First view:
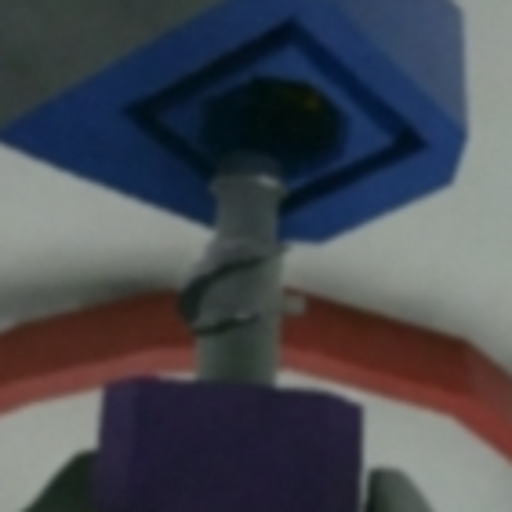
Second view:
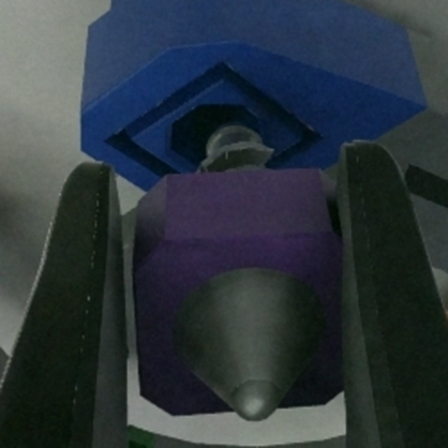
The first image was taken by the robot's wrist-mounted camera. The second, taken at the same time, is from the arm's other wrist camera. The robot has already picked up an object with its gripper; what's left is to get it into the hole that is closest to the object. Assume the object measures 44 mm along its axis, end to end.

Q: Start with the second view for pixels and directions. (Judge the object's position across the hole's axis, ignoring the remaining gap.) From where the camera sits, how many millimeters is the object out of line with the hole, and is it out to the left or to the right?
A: 2.0 mm, to the right
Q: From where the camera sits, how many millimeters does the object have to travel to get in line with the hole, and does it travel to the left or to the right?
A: 2.0 mm, to the left
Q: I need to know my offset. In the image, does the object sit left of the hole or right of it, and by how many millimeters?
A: Right of it, 2.0 mm
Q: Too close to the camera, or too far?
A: Too close.
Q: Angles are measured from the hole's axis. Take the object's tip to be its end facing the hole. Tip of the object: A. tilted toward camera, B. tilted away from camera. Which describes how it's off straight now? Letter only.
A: B
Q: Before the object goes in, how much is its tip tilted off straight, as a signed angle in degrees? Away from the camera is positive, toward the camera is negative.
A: +17.1°
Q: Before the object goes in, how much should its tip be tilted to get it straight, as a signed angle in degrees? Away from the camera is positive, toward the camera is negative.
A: -17.1°
